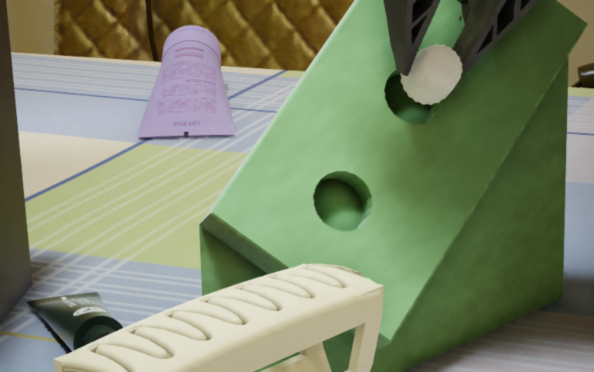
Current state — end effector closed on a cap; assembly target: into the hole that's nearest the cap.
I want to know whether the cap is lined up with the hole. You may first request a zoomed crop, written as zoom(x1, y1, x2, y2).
zoom(340, 30, 470, 160)
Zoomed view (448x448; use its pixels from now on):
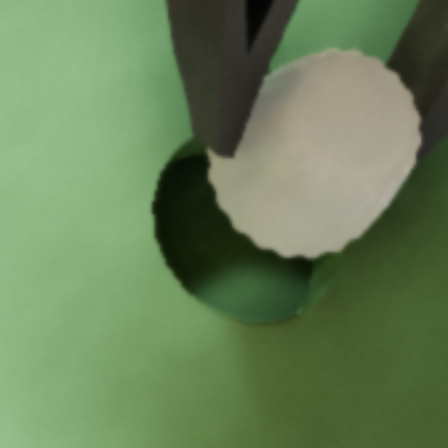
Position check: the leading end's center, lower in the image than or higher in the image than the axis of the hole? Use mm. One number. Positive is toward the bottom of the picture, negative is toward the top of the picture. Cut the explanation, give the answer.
-1.7
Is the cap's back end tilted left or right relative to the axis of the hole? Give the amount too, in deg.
0°
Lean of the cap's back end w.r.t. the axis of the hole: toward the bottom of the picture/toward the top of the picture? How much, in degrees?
1° down
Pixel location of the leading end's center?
(294, 168)
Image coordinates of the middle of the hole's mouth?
(250, 222)
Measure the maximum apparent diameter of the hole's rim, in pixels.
207
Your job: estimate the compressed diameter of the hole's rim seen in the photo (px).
183
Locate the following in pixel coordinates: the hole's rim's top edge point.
(248, 123)
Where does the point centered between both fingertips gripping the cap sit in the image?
(298, 156)
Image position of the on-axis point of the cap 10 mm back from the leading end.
(337, 132)
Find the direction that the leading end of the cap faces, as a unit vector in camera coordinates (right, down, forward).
[-0.28, 0.23, 0.93]
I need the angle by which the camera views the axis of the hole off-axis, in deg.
27
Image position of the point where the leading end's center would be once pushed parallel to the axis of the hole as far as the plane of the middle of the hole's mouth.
(255, 203)
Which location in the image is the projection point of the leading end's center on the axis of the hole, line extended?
(289, 187)
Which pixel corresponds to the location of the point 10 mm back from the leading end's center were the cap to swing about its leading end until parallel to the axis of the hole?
(337, 130)
